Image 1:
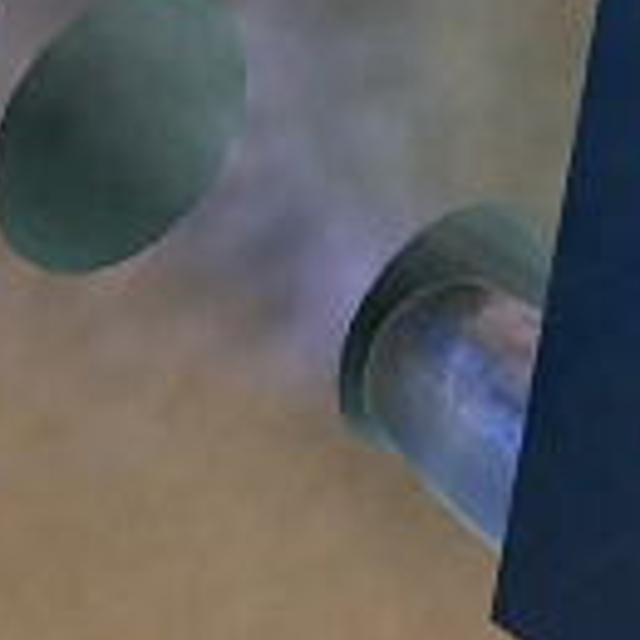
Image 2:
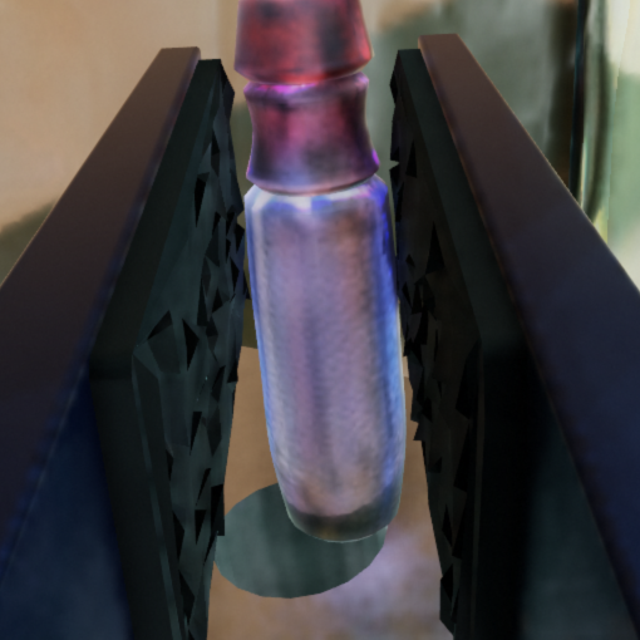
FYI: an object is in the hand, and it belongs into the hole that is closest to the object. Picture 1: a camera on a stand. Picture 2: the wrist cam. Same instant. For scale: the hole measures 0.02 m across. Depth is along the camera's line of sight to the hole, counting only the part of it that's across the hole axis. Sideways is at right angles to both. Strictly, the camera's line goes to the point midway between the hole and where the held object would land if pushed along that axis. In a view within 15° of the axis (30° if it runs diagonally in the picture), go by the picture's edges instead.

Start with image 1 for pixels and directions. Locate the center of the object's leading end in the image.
(422, 343)
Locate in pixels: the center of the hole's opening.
(445, 329)
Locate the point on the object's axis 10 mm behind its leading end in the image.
(512, 419)
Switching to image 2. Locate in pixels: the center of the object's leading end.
(344, 514)
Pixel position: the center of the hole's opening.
(299, 532)
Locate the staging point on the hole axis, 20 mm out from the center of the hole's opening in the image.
(271, 384)
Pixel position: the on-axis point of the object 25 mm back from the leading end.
(325, 309)
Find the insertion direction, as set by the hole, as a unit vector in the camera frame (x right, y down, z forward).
[0.14, 0.89, 0.43]
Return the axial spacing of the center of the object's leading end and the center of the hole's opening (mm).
3.1
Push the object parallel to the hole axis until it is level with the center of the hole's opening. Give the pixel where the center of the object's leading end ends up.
(347, 536)
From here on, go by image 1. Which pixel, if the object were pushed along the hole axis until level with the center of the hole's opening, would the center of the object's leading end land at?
(393, 323)
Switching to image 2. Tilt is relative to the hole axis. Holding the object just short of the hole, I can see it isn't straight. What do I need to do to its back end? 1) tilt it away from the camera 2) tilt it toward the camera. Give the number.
2
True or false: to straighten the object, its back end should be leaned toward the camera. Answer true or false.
true
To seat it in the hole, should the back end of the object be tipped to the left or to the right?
left
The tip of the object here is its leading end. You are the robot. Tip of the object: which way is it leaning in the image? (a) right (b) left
b
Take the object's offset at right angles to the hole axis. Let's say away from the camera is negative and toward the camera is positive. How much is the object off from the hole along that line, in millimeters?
+2.1 mm
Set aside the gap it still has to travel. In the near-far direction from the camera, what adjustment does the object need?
Move it farther from the camera.
